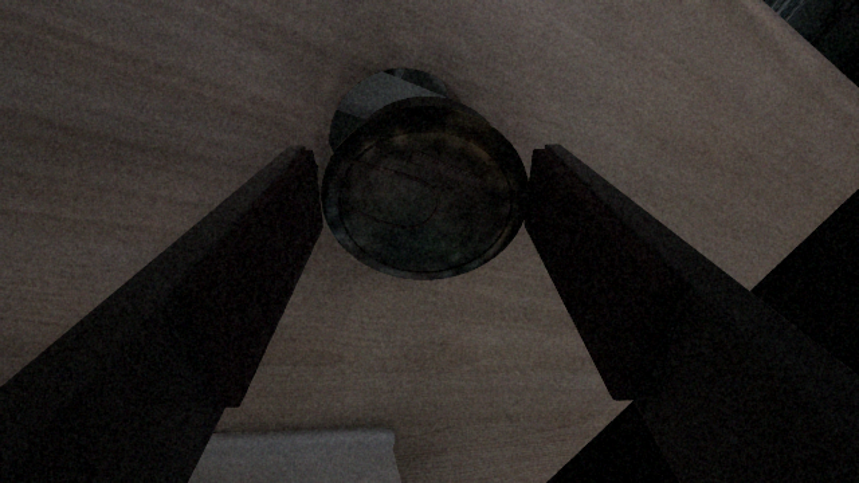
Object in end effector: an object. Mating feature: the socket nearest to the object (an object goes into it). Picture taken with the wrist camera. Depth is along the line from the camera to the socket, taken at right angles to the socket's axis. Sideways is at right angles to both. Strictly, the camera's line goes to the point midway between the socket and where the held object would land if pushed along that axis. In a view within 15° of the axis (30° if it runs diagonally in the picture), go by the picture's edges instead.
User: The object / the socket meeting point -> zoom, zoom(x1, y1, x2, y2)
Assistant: zoom(230, 0, 550, 320)
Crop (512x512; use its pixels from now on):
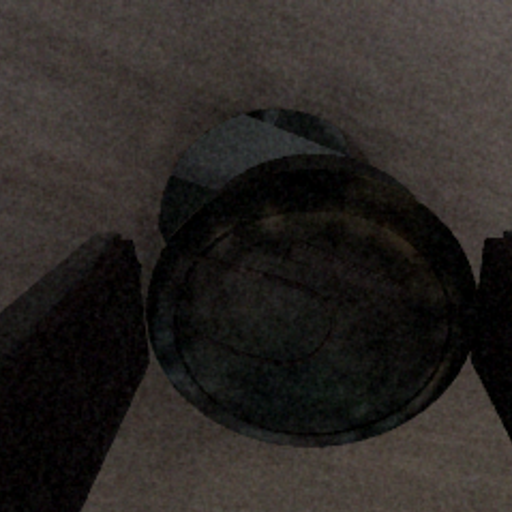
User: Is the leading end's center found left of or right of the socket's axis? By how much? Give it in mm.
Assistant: right, 2 mm
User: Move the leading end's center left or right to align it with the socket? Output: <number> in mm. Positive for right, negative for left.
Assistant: -2
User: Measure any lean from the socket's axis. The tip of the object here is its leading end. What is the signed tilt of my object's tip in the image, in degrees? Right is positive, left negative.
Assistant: 14°
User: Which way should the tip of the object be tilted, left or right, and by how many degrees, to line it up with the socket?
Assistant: Left, 14 degrees
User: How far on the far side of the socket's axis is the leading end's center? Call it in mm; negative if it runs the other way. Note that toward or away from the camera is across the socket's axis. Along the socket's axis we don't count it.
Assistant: -2
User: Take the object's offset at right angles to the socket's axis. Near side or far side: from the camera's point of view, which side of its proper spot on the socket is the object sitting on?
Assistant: Near side
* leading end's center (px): (313, 280)
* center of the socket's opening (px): (273, 227)
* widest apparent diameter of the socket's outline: 225 px
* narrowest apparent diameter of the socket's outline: 205 px
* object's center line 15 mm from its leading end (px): (315, 333)
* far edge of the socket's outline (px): (319, 308)
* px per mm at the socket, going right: 5.0
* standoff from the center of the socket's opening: 27 mm
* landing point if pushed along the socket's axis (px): (275, 213)
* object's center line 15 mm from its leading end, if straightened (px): (340, 328)
